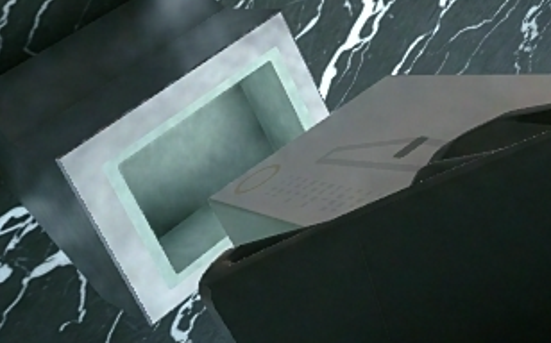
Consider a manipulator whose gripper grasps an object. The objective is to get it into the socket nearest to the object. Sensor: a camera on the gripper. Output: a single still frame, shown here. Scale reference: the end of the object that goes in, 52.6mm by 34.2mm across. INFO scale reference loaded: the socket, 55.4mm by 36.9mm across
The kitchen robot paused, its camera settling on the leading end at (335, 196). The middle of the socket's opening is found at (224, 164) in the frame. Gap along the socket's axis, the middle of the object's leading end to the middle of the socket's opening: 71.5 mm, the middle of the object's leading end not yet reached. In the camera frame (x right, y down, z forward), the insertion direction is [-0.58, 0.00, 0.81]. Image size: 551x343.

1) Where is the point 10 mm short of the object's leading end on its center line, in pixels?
(354, 201)
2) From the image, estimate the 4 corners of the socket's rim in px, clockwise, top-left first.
(116, 166), (270, 59), (321, 163), (176, 275)
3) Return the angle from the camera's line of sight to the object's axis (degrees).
26°
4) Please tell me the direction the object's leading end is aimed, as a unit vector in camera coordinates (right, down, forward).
[-0.44, 0.07, 0.90]
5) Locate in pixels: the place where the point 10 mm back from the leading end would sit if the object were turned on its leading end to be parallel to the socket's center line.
(360, 203)
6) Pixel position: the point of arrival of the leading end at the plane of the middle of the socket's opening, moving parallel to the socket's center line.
(193, 158)
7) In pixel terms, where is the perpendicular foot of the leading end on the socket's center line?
(371, 203)
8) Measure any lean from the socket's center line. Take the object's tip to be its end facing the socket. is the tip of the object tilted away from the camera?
yes
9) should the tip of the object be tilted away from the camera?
no
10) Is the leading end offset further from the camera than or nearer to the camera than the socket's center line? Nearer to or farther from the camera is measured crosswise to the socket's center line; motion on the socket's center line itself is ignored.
Nearer
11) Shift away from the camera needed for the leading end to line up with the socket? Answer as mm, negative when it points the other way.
10.4
